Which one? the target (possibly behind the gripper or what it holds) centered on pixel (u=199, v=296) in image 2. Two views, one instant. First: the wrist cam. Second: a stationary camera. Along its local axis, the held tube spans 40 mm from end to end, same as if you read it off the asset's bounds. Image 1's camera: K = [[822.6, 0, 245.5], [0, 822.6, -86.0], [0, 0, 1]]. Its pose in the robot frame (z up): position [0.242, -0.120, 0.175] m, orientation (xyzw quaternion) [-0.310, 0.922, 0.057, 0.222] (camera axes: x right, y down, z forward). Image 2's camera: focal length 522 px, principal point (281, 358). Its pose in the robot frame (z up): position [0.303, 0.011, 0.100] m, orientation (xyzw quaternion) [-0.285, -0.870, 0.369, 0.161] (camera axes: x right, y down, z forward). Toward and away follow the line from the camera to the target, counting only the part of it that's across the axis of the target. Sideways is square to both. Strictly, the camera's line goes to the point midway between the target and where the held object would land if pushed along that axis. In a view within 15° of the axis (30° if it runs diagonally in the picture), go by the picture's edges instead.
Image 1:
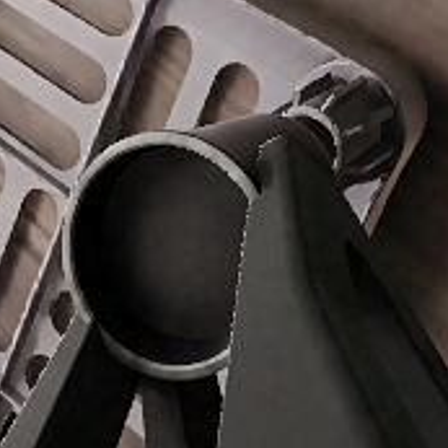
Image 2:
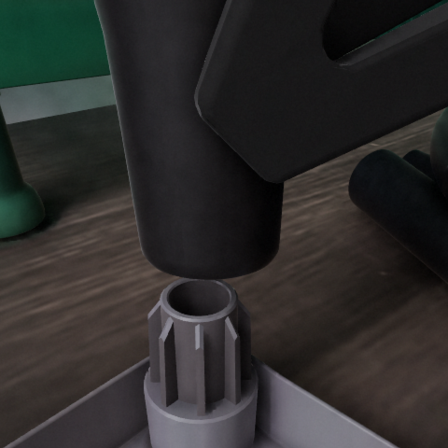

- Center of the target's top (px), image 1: (305, 148)
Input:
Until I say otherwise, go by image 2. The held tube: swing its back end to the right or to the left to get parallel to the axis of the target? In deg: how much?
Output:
1.0° right
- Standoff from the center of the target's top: 1.1 cm
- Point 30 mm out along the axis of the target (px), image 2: (191, 128)
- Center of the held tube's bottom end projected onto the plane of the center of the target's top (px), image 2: (212, 304)
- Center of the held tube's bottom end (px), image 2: (211, 252)
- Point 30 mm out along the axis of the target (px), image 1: (223, 196)
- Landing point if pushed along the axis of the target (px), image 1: (296, 166)
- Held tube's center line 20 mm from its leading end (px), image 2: (205, 123)
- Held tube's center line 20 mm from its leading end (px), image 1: (226, 212)
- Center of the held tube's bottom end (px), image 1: (270, 182)
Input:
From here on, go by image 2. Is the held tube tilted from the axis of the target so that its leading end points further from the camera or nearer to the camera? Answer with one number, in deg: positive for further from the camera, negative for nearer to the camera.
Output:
-7.8
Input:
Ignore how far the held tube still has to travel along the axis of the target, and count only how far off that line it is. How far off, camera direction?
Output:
3 mm too close to the camera.
